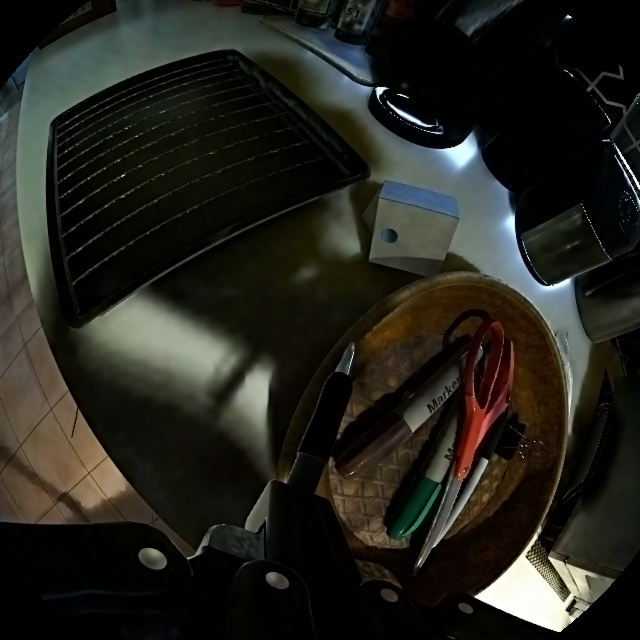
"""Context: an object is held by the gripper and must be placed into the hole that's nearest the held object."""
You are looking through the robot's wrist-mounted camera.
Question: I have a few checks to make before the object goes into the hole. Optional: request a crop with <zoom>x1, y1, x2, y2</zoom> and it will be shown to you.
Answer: <zoom>140, 140, 470, 470</zoom>
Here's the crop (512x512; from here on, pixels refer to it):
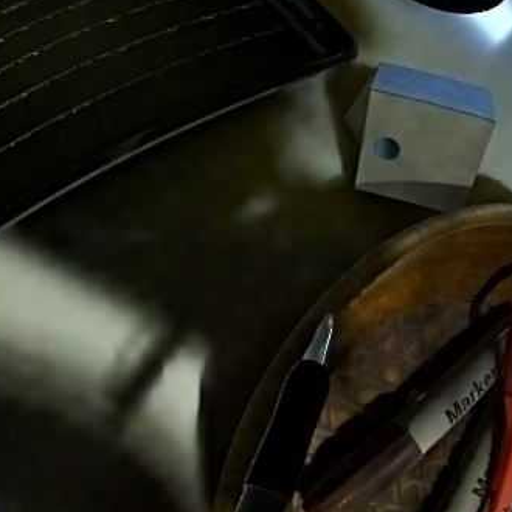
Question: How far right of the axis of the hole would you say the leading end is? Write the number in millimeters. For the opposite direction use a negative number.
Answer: -3
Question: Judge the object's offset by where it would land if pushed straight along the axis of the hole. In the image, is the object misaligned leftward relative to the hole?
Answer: Yes
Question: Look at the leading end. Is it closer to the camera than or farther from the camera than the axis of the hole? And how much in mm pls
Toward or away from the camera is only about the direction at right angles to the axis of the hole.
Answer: closer, 5 mm
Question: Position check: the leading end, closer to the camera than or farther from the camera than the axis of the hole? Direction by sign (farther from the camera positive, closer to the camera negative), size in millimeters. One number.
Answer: -5
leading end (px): (331, 316)
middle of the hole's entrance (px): (386, 148)
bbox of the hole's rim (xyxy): [373, 137, 399, 159]
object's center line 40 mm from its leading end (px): (280, 459)
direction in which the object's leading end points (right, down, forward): [0.34, -0.74, 0.59]
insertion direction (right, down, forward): [0.32, -0.74, 0.59]
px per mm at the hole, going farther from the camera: 2.0
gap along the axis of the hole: 93 mm
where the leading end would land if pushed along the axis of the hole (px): (383, 136)
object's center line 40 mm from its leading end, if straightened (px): (283, 460)
